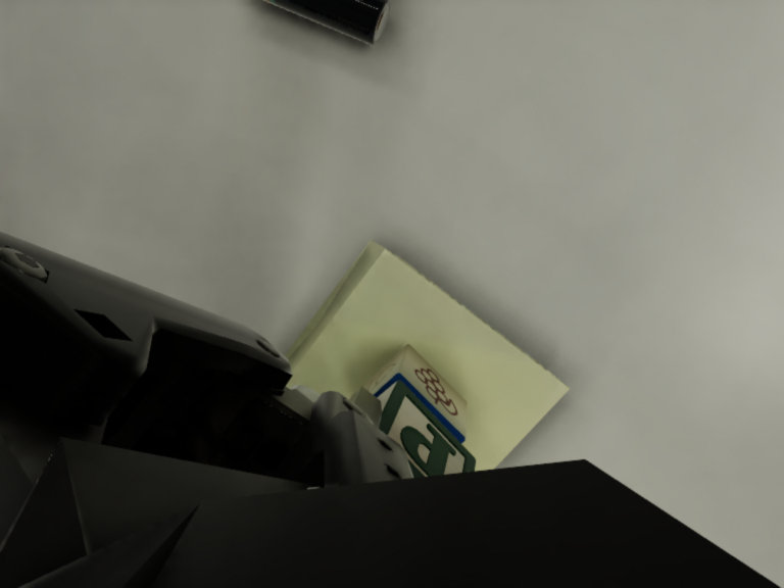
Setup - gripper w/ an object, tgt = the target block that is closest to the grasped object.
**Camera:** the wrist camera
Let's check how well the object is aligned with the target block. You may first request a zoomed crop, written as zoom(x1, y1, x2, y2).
zoom(200, 240, 520, 560)
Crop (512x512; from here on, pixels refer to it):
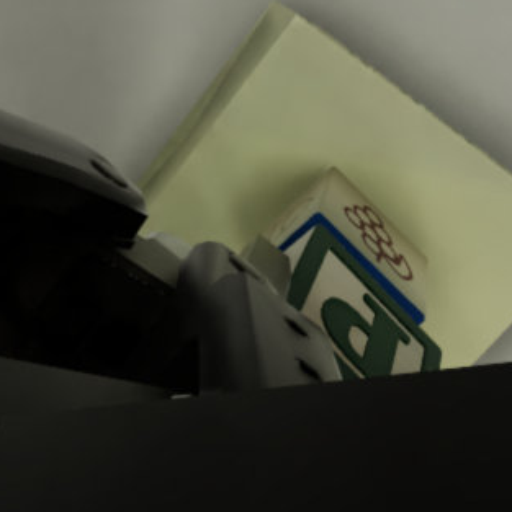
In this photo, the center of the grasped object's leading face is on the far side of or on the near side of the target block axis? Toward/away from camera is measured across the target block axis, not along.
Near side
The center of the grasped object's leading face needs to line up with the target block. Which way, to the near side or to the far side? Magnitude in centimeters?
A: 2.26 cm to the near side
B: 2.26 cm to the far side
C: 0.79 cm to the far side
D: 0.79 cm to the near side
C
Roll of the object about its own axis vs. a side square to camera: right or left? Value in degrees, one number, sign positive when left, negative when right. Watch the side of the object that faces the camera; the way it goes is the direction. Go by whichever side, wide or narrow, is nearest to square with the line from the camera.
-26.9
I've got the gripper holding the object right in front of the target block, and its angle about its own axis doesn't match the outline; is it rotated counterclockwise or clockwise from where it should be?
It's rotated 1.6° clockwise from where it should be.
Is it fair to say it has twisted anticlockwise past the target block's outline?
No
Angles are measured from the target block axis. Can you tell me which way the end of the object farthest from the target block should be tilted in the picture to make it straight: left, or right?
Right
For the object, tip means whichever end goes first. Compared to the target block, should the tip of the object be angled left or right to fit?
Left.
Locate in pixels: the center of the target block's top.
(317, 313)
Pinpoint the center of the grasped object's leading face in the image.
(318, 335)
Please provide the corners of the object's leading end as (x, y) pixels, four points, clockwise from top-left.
(198, 321), (319, 220), (443, 350), (316, 443)
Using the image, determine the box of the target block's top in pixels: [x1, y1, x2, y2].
[210, 210, 427, 411]
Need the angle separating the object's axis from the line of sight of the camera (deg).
32.0
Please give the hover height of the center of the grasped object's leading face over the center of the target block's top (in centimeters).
2.31
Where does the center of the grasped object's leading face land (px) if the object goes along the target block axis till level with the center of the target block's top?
(332, 278)
